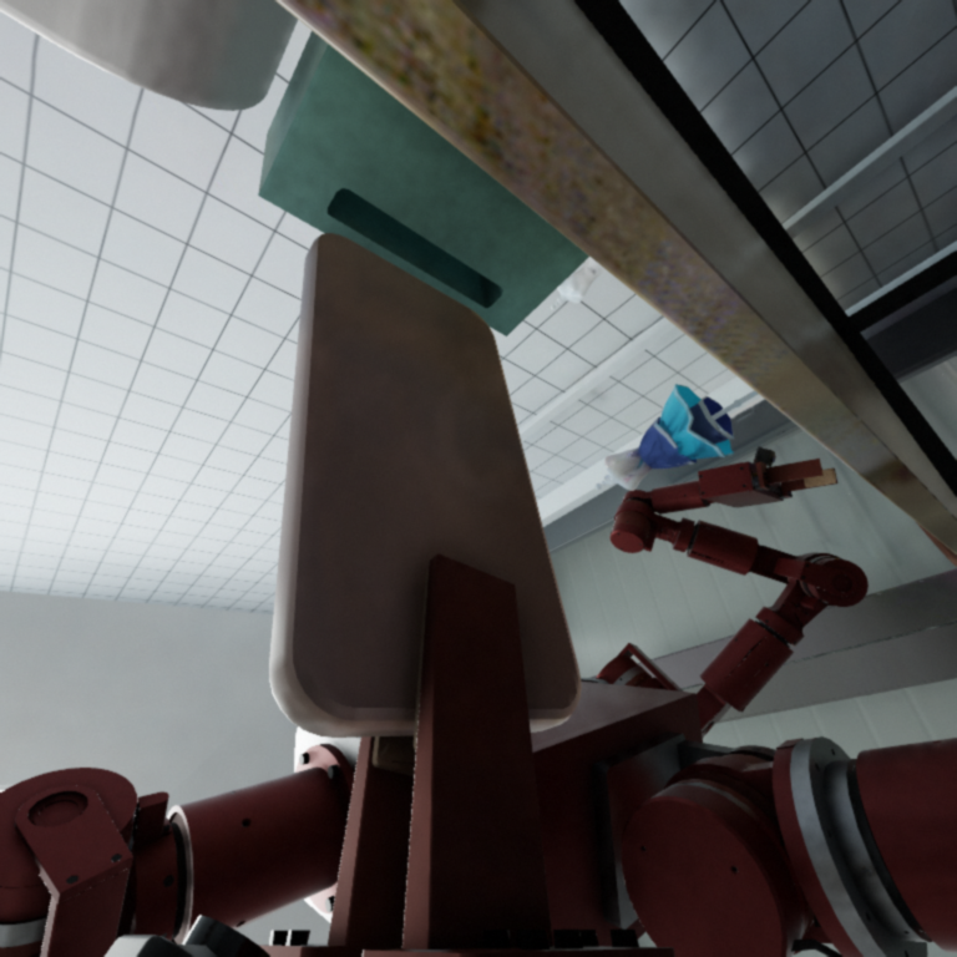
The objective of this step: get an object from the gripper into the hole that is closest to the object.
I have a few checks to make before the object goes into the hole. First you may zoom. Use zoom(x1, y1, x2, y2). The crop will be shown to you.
zoom(150, 160, 650, 660)
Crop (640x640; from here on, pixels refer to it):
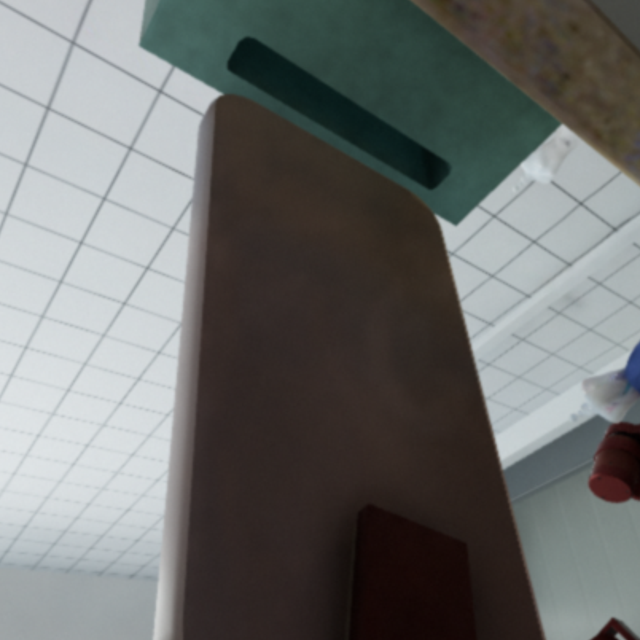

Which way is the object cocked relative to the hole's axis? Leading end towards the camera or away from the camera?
Away

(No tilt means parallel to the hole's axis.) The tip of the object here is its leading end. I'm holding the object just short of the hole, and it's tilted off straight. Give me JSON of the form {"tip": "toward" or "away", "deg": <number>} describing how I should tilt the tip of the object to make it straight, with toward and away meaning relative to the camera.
{"tip": "toward", "deg": 4.0}

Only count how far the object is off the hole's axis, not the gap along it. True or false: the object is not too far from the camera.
False

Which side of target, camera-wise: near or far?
Far.

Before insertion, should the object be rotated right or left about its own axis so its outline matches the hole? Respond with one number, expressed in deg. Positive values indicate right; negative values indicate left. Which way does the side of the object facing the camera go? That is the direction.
1.4

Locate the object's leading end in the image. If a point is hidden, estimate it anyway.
[328, 160]

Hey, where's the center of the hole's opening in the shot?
[351, 122]

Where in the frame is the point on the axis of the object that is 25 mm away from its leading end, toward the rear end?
[334, 210]

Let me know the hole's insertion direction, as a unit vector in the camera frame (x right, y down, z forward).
[-0.14, -0.85, 0.51]

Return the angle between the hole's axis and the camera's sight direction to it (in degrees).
34.9

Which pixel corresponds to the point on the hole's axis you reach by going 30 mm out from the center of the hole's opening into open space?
[360, 184]

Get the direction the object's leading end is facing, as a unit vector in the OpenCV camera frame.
[-0.15, -0.81, 0.57]

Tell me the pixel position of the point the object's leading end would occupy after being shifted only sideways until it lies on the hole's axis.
[355, 150]

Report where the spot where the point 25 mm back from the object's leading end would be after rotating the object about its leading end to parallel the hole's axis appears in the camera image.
[335, 215]
